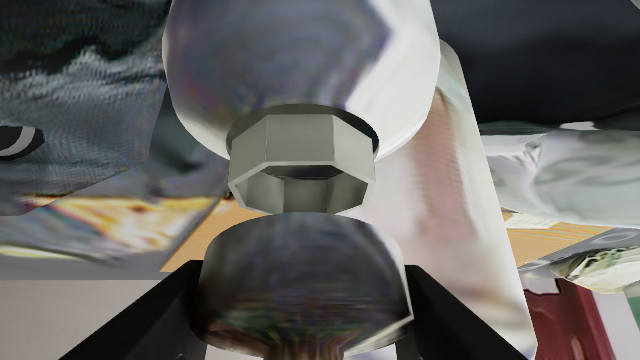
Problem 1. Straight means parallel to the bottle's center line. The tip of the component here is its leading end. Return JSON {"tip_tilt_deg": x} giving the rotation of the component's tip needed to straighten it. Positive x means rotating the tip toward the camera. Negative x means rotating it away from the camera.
{"tip_tilt_deg": 13}
